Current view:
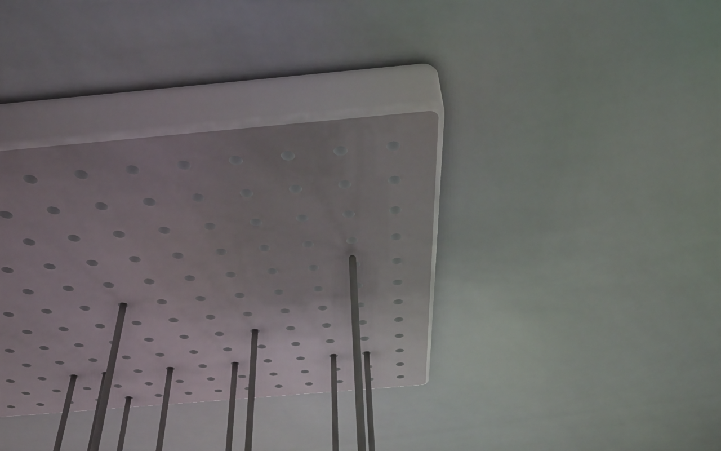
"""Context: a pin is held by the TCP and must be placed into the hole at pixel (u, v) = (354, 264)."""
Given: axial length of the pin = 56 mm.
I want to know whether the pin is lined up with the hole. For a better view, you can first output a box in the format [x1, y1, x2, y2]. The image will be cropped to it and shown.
[260, 190, 440, 370]
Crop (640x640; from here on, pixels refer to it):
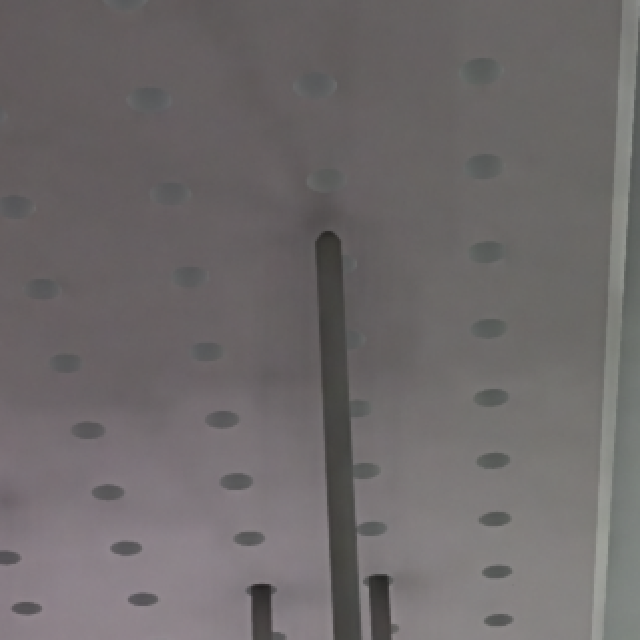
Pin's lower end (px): (327, 233)
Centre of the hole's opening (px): (337, 264)
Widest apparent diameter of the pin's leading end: 26 px
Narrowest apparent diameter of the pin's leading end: 11 px
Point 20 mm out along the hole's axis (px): (350, 539)
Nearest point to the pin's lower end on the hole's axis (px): (337, 275)
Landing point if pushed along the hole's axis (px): (327, 222)
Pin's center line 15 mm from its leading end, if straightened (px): (337, 440)
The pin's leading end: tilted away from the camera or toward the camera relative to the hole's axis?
Toward
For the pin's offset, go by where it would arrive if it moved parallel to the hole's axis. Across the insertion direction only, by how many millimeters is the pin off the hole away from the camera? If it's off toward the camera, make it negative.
-5.0 mm
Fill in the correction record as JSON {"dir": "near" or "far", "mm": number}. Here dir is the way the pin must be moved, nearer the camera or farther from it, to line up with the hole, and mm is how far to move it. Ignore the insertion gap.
{"dir": "far", "mm": 5.0}
